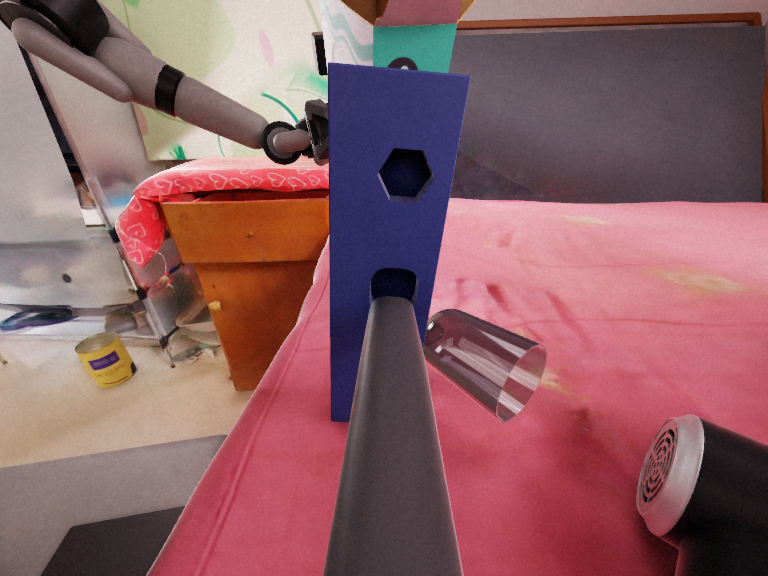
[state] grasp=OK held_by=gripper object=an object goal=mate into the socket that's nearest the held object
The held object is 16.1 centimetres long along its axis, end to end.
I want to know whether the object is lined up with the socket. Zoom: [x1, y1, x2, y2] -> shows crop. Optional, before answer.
[200, 156, 620, 576]
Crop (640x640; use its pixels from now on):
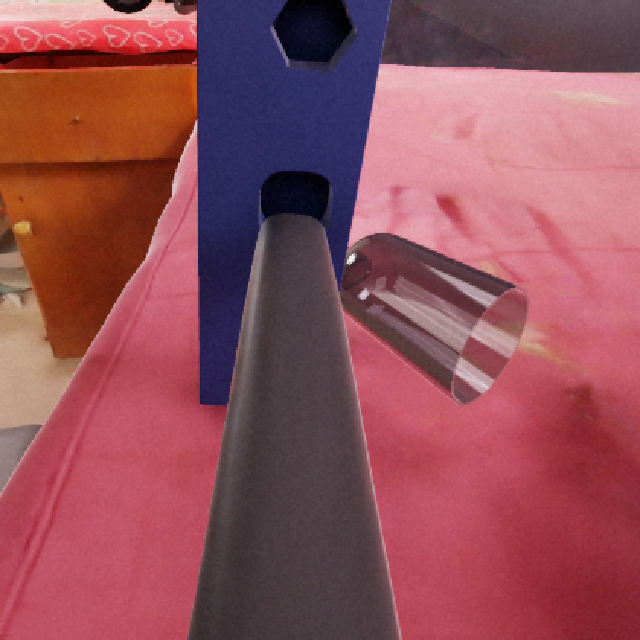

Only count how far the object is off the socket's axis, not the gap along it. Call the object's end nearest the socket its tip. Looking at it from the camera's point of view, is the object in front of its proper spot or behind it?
behind

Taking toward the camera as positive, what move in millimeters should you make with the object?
8.1 mm

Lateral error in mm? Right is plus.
-1.7 mm

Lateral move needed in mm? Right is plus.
1.7 mm

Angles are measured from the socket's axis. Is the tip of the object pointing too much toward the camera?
No

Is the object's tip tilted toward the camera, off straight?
No.

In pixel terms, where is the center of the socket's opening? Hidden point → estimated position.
[295, 209]

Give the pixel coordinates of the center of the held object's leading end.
[291, 252]

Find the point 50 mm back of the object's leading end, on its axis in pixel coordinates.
[292, 341]

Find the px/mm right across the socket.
3.1

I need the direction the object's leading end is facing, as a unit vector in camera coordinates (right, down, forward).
[0.02, -0.25, 0.97]

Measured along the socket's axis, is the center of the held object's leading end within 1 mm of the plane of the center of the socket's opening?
no

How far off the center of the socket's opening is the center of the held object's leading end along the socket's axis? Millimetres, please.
12.1 mm

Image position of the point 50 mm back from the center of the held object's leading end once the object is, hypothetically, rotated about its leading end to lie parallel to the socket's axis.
[293, 387]

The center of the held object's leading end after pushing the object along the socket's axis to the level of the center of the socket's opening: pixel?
[290, 231]

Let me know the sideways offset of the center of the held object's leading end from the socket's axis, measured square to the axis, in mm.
8.3 mm
